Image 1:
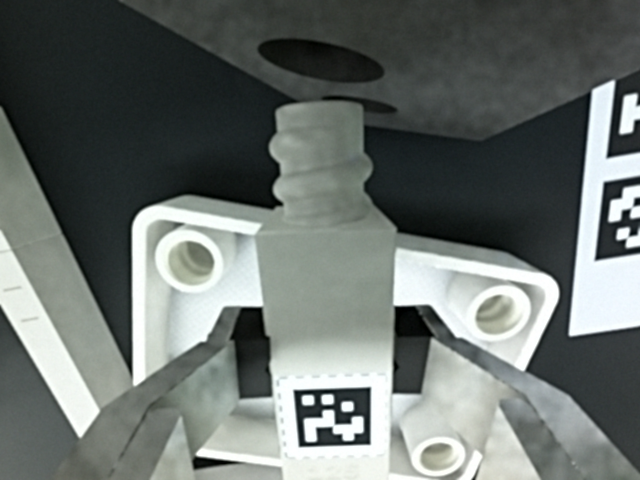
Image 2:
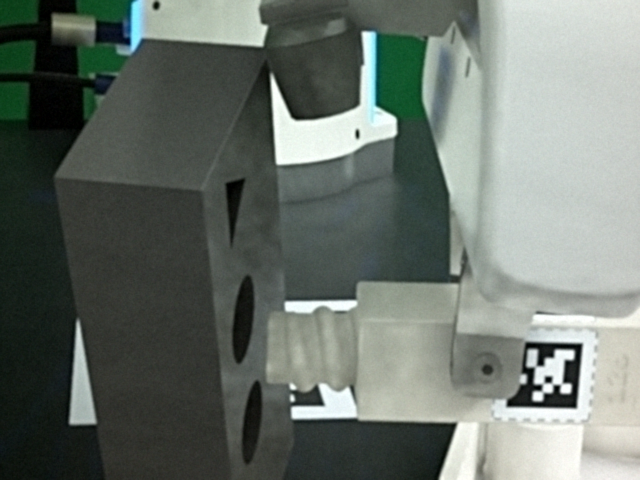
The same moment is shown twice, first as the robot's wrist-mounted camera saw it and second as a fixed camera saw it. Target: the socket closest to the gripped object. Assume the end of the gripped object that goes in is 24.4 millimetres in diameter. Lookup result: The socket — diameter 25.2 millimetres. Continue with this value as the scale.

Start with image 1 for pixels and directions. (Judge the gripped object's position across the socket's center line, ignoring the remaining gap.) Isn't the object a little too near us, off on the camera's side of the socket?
No

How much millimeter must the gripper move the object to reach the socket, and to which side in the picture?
0.8 mm to the left

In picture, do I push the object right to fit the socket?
No

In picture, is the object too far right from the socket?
Yes

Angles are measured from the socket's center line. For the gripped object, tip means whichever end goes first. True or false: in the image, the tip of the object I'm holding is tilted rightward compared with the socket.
False

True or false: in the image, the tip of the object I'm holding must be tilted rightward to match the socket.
True

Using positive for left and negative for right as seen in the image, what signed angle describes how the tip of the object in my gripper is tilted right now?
12.0°
